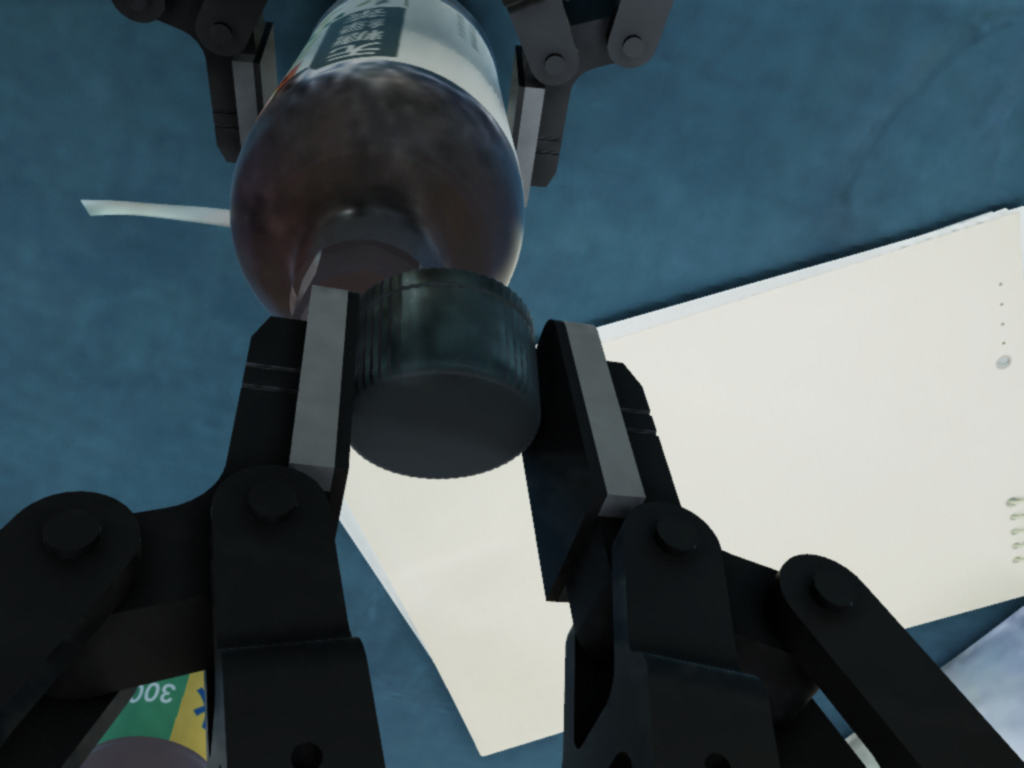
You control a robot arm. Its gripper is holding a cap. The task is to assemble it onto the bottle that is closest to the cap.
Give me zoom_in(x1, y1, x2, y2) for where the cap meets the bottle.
zoom_in(260, 40, 800, 580)
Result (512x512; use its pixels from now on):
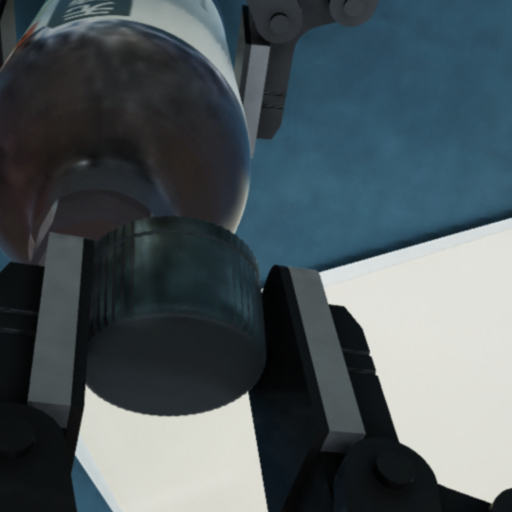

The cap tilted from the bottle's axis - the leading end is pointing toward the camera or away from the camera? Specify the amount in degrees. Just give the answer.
21° toward

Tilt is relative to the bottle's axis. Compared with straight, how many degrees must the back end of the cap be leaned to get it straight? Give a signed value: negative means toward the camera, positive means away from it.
-21°

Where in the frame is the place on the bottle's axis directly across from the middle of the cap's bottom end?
(89, 312)

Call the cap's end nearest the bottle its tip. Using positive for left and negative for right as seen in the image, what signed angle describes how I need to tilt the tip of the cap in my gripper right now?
-3°

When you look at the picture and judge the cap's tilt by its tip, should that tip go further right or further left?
The tip should go further right.

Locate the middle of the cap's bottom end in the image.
(170, 277)

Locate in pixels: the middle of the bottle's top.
(96, 270)

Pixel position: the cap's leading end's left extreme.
(80, 272)

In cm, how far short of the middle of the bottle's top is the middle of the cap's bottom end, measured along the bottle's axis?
1.56 cm

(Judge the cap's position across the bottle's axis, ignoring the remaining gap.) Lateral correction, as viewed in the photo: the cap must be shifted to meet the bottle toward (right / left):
Left

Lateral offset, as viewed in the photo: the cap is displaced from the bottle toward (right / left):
Right

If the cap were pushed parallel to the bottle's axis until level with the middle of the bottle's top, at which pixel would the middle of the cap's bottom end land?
(171, 237)

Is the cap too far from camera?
No

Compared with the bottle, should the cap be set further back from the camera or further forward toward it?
Further back

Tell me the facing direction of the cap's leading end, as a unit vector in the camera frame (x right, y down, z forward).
[-0.06, -0.79, 0.61]

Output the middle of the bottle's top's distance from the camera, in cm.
16.5 cm
